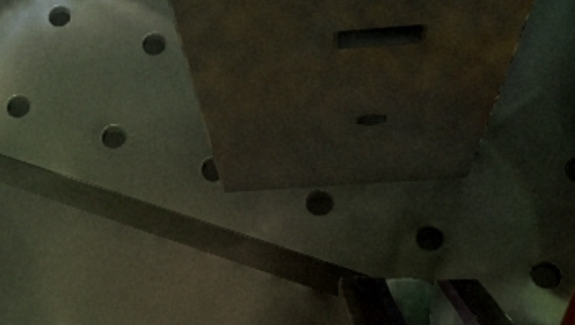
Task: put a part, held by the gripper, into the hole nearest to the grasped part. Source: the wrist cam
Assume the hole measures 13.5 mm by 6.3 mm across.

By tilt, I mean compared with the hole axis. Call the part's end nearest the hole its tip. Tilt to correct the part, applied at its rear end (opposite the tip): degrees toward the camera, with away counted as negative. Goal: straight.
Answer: 3°

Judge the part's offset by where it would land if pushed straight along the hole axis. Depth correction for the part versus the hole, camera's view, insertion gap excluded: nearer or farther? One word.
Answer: nearer

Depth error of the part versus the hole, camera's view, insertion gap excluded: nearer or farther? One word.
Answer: farther
